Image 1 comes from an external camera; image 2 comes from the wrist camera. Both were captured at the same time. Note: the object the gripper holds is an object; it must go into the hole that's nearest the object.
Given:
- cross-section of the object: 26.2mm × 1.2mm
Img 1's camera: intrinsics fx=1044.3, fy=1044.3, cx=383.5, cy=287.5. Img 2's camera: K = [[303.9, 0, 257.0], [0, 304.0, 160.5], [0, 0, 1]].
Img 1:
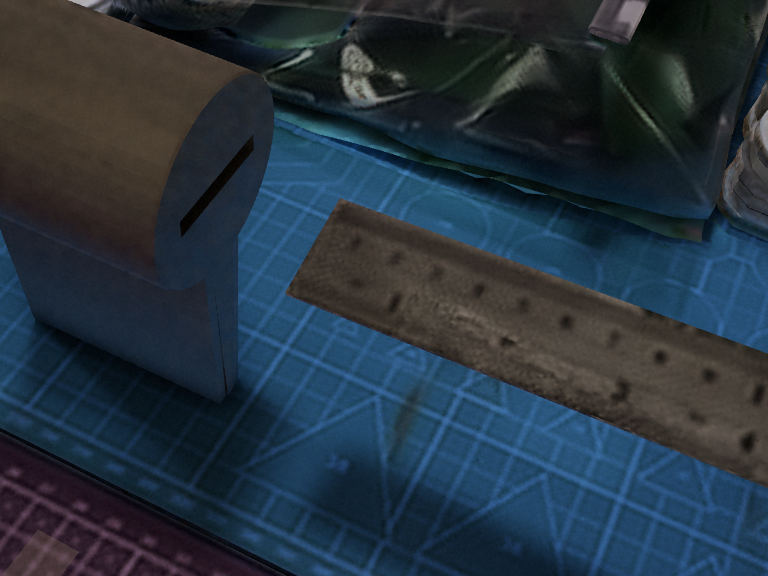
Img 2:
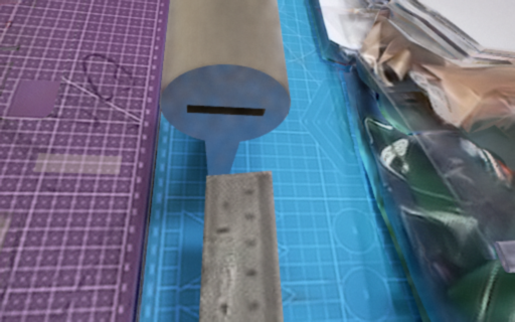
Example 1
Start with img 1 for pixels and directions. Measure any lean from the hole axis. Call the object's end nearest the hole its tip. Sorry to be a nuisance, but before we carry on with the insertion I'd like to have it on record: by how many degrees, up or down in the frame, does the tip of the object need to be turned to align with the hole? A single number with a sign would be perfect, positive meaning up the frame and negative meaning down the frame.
+2°
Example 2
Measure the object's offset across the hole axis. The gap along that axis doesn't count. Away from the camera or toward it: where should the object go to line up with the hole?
Toward it
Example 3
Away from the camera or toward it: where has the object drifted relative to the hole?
Away from it
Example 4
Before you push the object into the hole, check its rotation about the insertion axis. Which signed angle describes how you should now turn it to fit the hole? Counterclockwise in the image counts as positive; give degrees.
-14°
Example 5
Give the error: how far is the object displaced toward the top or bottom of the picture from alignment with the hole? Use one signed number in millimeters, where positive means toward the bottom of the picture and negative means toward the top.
+4.4 mm
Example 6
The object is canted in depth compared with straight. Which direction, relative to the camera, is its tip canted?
Away from the camera
